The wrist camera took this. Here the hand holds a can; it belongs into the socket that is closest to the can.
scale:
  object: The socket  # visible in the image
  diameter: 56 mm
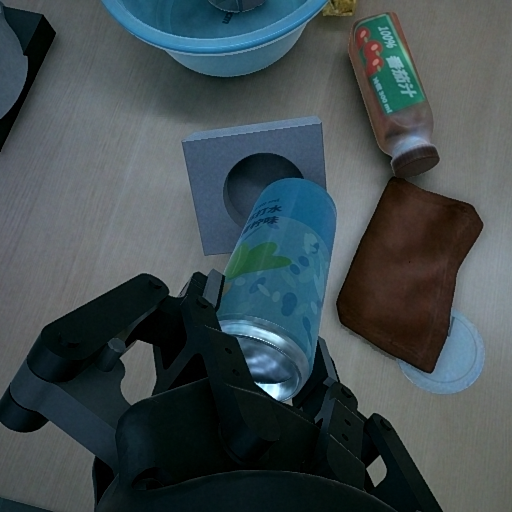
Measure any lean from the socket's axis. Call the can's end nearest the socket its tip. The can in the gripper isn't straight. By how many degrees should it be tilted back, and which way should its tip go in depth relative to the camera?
16°, tip away from the camera

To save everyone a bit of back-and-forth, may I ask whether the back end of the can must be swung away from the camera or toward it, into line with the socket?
Toward

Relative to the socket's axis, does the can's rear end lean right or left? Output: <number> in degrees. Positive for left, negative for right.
+11

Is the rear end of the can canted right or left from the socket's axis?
Left

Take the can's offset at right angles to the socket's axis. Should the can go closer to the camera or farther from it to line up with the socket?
Closer

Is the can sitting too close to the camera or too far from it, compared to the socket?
Too far

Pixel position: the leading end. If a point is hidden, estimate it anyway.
(296, 213)

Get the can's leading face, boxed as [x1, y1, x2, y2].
[256, 177, 336, 245]

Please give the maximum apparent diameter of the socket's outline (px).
84

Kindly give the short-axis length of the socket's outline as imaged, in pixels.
82

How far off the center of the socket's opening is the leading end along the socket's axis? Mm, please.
Unclear at this size: about 9 to 38 mm. A closer look would settle it.

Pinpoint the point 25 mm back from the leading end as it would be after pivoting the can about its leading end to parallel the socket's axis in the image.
(297, 227)

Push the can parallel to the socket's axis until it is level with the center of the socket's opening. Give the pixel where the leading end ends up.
(295, 205)
